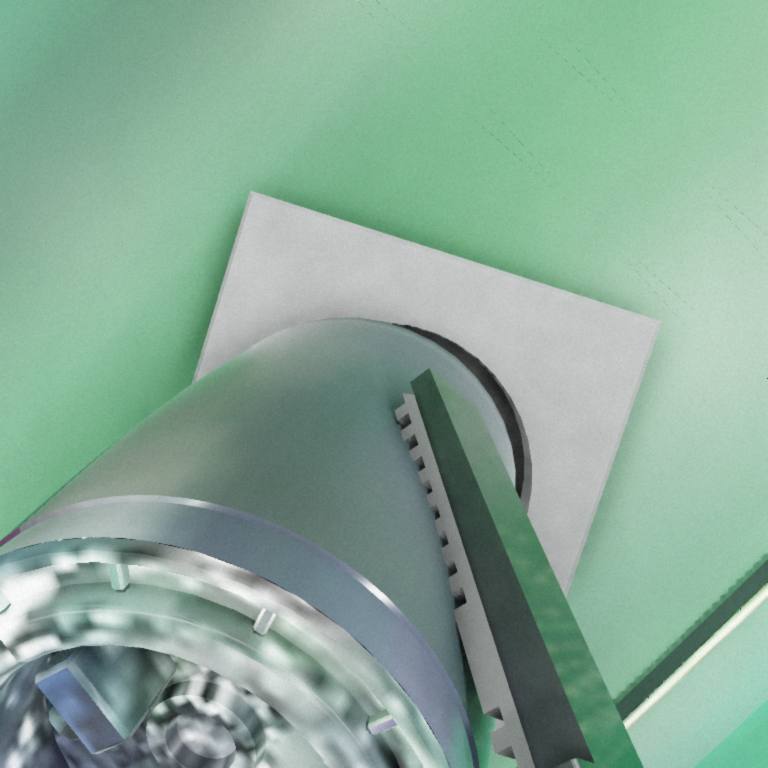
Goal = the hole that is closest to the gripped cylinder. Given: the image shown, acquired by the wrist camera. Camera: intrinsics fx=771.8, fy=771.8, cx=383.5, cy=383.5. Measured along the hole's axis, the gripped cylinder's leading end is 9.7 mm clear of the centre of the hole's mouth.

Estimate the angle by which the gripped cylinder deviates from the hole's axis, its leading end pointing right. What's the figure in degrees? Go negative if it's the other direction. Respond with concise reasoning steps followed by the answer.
Leading end at (354,470)
50 mm back along its center line: (280,601)
If it were straight, that would be at (323,527)
The difference has a component of 45.8 px left
At about 6.45 px/mm, that's 45.8 / 6.45 = 7.1 mm
Its tail end leans asin(7.1 / 50) = 8° that way, so its leading end points right
So: +8
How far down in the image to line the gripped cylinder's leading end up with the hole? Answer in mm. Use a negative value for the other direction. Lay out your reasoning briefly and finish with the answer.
Leading end at (354,470), hole at (377,475)
Gap along the axis ≈ 9.7 mm
Pushed straight in, it lands at (358,463)
Its miss has a component of 11.6 px up in the image
Scale that way ≈ 4.33 px/mm
Offset = 11.6 / 4.33 = 2.7 mm
So: +2.7
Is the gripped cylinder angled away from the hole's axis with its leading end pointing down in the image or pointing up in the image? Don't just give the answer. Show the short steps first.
Leading end at (354,470)
50 mm back along its center line: (280,601)
If it were straight, that would be at (323,527)
The difference has a component of 79.4 px down in the image
At about 6.39 px/mm, that's 79.4 / 6.39 = 12.4 mm
Its tail end leans asin(12.4 / 50) = 14° that way, so its leading end points up in the image
So: Up
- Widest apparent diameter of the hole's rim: 307 px
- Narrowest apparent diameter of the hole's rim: 300 px
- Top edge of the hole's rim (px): (377,321)
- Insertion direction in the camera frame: [0.05, -0.06, 1.00]
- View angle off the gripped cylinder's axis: 28°
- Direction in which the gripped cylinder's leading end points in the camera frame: [0.19, -0.30, 0.93]
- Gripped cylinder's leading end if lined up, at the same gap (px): (375,483)
